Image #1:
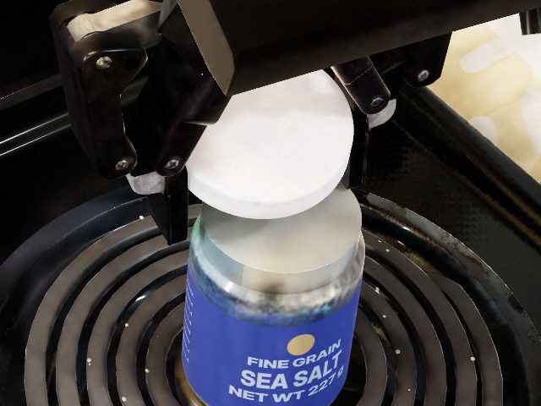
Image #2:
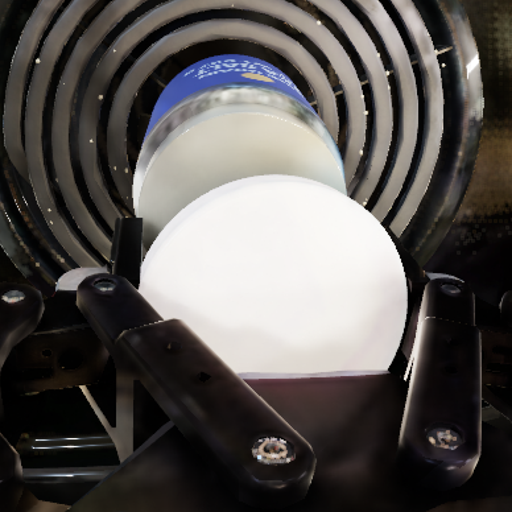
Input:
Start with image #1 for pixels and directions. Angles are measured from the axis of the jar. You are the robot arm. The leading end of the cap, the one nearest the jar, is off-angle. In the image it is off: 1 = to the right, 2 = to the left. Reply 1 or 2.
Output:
2
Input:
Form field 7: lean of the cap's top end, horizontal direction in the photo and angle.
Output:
Right, 3°
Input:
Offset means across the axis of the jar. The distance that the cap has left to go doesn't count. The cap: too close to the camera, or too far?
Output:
Too far
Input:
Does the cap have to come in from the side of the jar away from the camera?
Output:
Yes
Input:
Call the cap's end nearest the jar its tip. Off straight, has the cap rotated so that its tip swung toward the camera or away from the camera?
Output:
Away from the camera
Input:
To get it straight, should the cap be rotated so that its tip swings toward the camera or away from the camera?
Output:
Toward the camera
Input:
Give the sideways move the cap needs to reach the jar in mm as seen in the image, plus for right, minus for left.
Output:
+11.3 mm
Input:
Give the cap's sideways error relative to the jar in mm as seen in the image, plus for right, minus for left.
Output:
-11.3 mm
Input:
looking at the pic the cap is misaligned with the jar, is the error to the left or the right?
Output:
to the left
